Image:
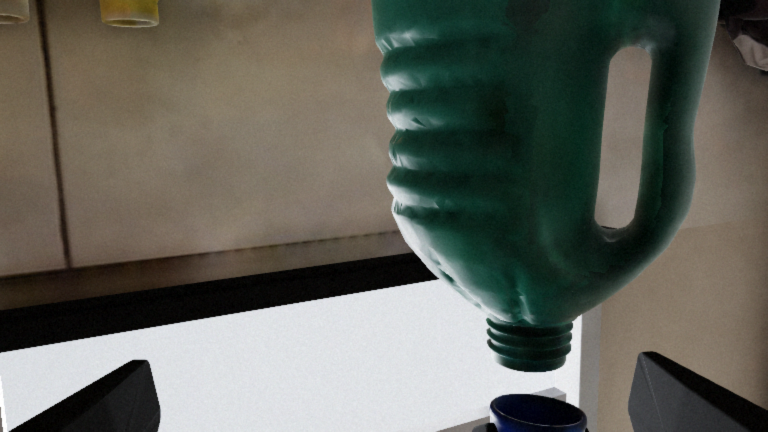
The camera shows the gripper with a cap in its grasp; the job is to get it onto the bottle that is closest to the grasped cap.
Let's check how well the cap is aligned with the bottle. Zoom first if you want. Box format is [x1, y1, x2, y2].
[470, 272, 630, 432]
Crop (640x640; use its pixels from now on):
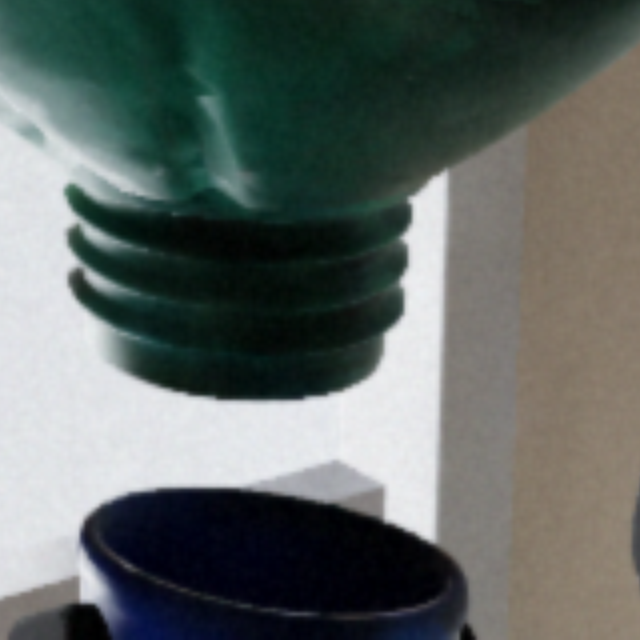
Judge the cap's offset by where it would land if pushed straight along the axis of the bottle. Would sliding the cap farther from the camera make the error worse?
No
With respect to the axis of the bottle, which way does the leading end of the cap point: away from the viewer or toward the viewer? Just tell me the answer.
Away
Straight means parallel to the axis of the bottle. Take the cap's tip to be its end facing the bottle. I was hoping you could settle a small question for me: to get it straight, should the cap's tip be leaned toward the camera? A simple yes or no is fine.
Yes
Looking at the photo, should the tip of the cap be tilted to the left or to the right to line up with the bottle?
To the left.
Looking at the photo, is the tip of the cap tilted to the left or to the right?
To the right.
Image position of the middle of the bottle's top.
[232, 344]
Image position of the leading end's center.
[270, 548]
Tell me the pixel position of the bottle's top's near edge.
[230, 402]
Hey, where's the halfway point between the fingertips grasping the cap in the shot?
[228, 598]
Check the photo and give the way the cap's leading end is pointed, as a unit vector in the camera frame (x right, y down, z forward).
[0.07, -1.00, -0.04]
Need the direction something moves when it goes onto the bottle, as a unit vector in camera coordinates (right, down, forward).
[-0.02, -0.99, -0.16]
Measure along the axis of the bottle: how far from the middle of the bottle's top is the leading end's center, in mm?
16 mm
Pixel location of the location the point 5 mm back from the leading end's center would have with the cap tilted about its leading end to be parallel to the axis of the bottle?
[269, 600]
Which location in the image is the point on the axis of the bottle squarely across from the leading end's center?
[229, 507]
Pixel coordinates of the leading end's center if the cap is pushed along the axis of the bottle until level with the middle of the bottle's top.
[274, 380]
